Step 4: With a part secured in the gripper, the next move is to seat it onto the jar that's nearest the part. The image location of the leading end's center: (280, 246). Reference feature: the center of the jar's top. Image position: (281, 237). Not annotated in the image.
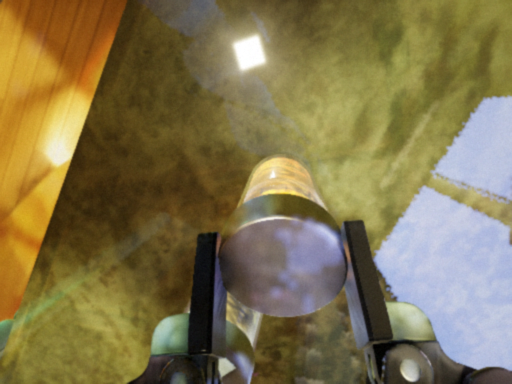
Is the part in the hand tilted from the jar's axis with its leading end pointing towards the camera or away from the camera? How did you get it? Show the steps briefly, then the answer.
Leading end at (280, 246)
10 mm back along its center line: (280, 265)
If it were straight, that would be at (279, 258)
The difference has a component of 7.3 px away from the camera
At about 2.69 px/mm, that's 7.3 / 2.69 = 2.7 mm
Its rear end leans asin(2.7 / 10) = 16° that way, so its leading end points towards the camera
=> towards
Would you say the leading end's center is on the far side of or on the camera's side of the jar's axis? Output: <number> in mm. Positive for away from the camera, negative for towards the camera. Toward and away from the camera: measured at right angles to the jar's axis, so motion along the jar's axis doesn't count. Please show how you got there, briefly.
Leading end at (280, 246), jar at (281, 237)
Gap along the axis ≈ 8.2 mm
Pushed straight on, it lands at (281, 238)
Its miss has a component of 1.4 px away from the camera
Scale that way ≈ 2.36 px/mm
Offset = 1.4 / 2.36 = 0.6 mm
=> 0.6
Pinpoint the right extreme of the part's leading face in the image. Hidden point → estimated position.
(343, 251)
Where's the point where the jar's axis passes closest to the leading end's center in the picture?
(280, 245)
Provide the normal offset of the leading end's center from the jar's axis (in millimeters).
0.6 mm
